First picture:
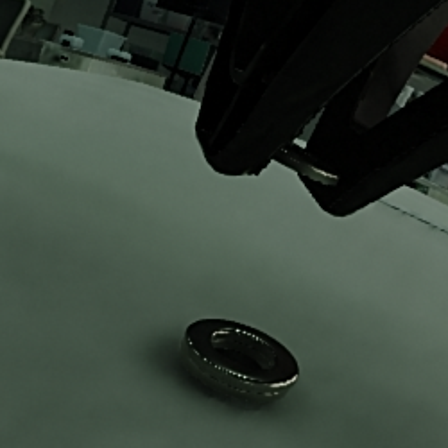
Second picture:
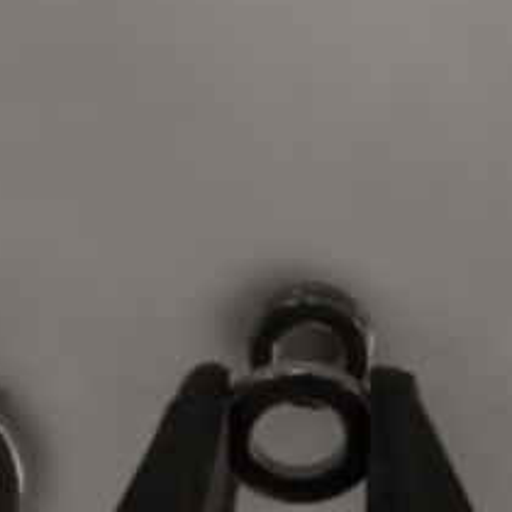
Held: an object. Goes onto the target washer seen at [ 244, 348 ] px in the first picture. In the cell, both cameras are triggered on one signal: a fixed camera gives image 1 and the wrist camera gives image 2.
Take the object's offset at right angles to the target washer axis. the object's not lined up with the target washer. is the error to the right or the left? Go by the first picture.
to the left
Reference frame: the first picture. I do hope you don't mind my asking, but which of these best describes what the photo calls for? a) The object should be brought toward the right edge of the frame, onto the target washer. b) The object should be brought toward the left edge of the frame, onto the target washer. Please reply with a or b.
a
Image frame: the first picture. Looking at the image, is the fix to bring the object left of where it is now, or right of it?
The fix is to bring it right.
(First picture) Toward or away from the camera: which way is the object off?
Away from the camera
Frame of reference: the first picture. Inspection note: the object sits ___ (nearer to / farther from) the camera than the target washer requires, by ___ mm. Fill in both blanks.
Farther from, 9 mm
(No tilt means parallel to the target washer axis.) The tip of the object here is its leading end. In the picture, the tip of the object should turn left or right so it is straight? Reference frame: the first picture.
right
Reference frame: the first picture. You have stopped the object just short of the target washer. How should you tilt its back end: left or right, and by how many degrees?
Left, 7°
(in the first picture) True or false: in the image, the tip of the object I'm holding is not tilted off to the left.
False
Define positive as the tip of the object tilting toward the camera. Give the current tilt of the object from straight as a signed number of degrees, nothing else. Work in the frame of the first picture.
-2
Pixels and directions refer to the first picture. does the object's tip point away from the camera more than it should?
yes
